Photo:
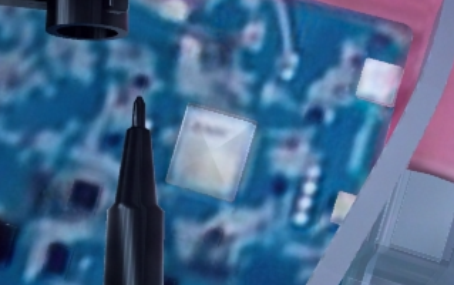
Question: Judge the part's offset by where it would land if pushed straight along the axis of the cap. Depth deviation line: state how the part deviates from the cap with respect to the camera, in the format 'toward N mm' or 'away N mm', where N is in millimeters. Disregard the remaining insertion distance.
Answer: toward 3.3 mm

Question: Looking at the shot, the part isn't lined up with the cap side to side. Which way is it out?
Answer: Right
